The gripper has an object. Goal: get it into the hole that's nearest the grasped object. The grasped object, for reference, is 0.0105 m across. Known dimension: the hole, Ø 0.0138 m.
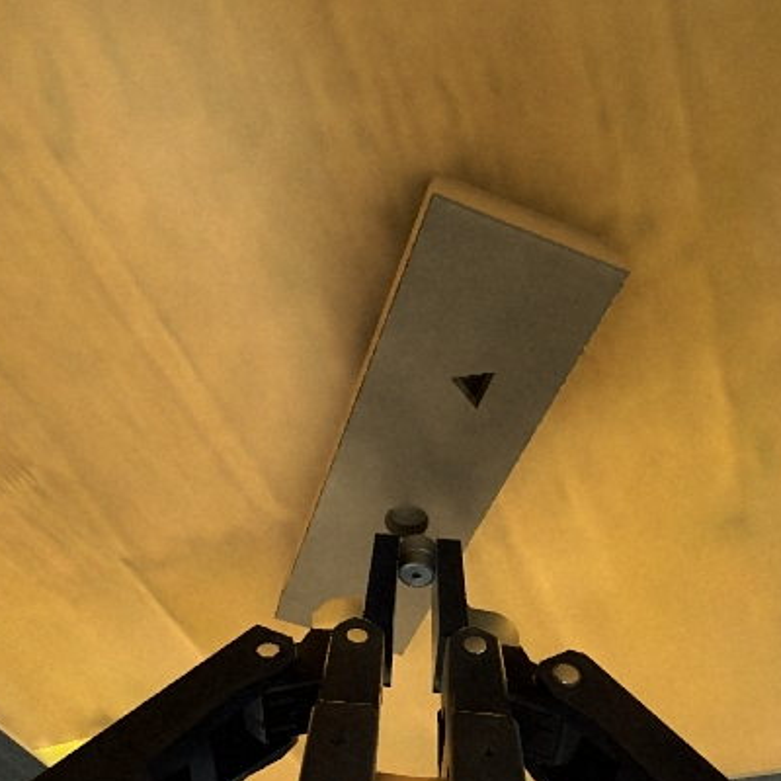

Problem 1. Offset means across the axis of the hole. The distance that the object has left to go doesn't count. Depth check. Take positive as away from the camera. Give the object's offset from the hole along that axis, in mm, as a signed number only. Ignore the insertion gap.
-6

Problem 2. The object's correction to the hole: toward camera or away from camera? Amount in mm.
Away from camera, 6 mm.

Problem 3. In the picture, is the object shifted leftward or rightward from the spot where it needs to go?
It's shifted rightward.

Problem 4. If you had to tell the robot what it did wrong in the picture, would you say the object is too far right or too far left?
I'd say it's too far right.
